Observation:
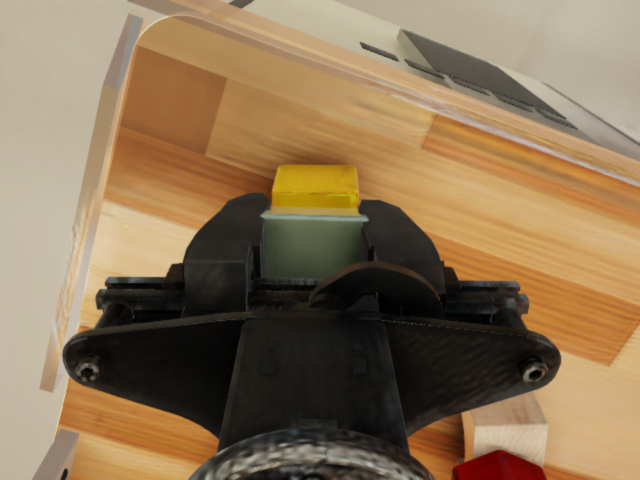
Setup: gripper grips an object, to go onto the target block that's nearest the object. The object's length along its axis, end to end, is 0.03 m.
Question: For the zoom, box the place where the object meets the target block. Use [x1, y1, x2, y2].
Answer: [230, 130, 470, 370]
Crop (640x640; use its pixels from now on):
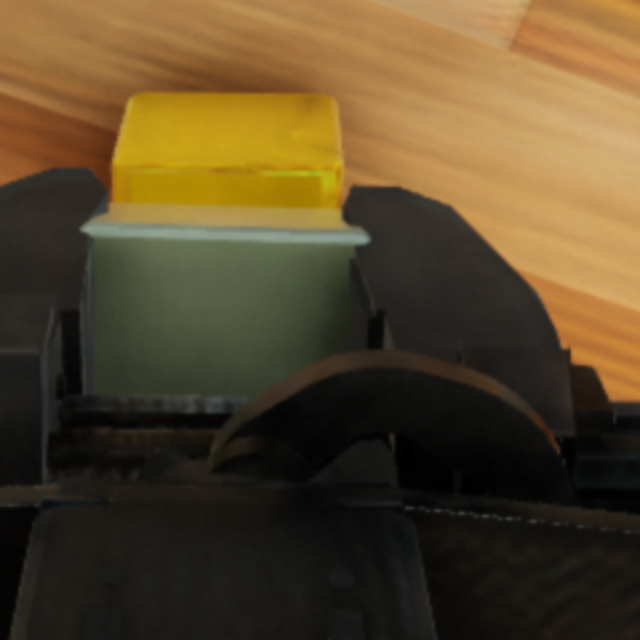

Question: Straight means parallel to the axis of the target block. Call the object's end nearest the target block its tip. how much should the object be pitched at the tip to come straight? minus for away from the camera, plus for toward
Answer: +18°

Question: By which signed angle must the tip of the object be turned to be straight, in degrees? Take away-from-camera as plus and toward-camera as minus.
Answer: -18°

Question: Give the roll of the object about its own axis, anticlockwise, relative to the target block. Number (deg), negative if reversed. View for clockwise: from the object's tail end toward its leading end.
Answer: -1

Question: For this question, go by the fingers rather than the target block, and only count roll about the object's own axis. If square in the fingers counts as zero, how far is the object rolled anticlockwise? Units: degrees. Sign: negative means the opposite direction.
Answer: -1
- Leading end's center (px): (224, 328)
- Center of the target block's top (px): (226, 274)
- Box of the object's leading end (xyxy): [99, 201, 353, 453]
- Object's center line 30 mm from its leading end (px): (219, 372)
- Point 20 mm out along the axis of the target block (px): (221, 347)
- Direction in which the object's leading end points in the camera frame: [0.01, -0.13, 0.99]
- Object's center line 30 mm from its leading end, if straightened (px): (215, 460)
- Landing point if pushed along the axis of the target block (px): (228, 275)
